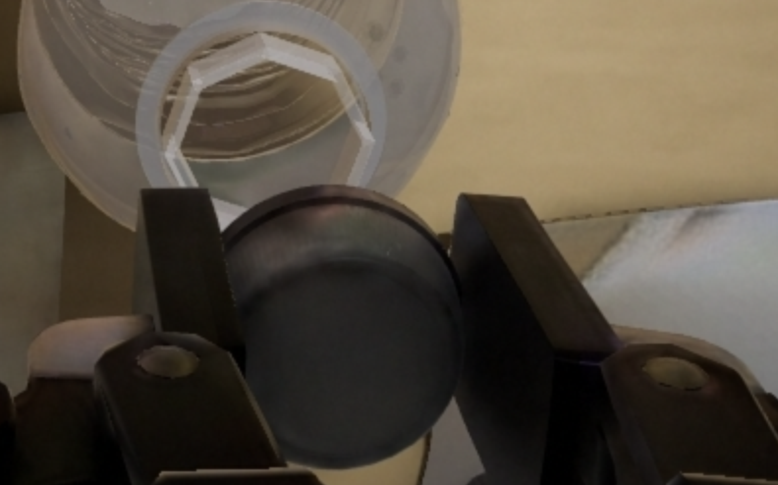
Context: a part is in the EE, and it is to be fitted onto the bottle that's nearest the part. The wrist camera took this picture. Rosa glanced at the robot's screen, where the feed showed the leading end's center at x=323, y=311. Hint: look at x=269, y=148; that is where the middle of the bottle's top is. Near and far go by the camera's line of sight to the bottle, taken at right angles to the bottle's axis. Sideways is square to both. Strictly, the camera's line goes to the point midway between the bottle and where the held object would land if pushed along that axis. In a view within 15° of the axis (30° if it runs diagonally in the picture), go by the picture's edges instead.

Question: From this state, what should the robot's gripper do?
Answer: Swing the part's back end 4 deg towards the camera, pivoting on its leading end. Shift the part 13.6 mm towards the camera. Then push it straight on.

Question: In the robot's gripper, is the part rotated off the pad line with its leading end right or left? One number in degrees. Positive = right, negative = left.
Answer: 0
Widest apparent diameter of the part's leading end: 271 px
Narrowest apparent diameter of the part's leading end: 243 px
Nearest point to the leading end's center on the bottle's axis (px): x=287, y=198
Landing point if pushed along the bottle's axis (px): x=302, y=251
